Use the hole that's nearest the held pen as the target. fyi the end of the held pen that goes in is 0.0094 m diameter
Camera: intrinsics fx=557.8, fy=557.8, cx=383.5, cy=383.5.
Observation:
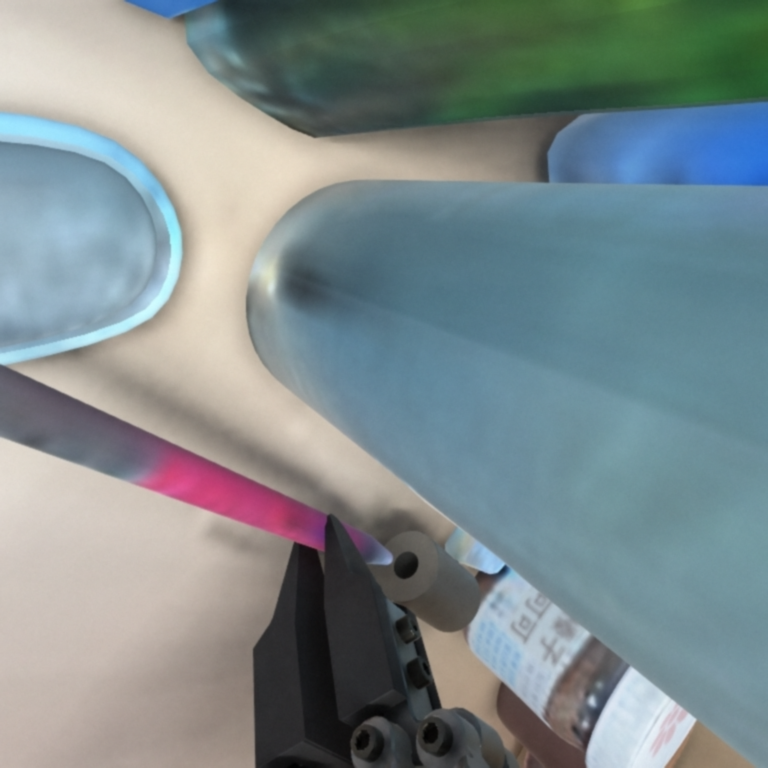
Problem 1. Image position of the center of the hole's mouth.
(406, 565)
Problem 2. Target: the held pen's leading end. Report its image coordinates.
(387, 558)
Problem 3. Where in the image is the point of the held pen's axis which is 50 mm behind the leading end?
(311, 527)
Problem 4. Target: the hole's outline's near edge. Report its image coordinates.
(415, 572)
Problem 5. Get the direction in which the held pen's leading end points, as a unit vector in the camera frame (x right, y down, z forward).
[0.42, 0.42, 0.80]
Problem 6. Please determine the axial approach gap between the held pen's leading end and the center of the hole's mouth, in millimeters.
12 mm
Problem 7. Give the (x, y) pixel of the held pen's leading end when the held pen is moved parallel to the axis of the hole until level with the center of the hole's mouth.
(402, 569)
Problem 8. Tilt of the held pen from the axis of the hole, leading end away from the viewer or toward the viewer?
away
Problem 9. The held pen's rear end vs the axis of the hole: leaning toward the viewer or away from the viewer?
toward
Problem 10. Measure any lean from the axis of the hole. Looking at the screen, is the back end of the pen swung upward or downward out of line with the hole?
downward
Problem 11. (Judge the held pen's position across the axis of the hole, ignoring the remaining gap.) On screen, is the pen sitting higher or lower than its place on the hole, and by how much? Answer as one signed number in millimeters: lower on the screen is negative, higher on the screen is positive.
-2 mm
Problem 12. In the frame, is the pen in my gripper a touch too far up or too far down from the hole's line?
down
